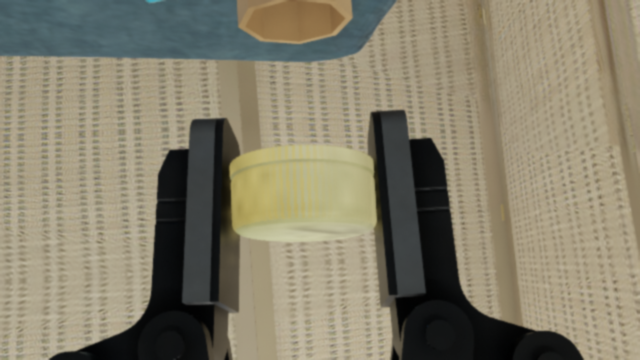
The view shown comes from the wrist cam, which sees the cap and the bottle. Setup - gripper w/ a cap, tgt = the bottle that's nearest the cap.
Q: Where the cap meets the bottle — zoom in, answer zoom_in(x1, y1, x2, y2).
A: zoom_in(160, 0, 520, 360)
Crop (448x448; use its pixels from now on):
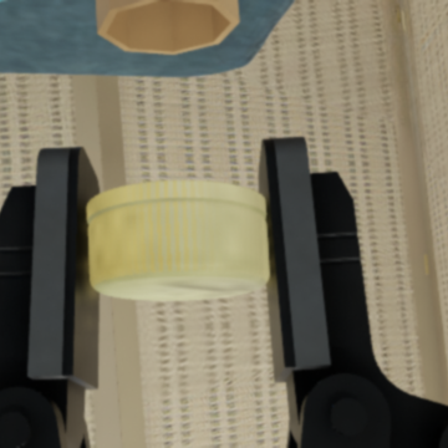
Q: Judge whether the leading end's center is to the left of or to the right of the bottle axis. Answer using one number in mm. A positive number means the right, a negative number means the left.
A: -0.2
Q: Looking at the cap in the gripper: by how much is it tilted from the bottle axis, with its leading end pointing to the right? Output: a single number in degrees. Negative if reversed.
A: 1.7
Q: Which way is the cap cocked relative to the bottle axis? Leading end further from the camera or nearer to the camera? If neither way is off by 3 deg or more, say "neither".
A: Further
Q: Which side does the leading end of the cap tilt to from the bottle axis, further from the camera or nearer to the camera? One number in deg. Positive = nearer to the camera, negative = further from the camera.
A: -5.4
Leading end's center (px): [177, 206]
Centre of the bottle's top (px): [168, 28]
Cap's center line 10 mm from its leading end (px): [178, 264]
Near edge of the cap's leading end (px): [175, 179]
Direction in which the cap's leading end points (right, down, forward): [-0.03, -0.97, 0.24]
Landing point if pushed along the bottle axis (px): [166, 28]
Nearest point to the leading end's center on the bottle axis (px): [178, 206]
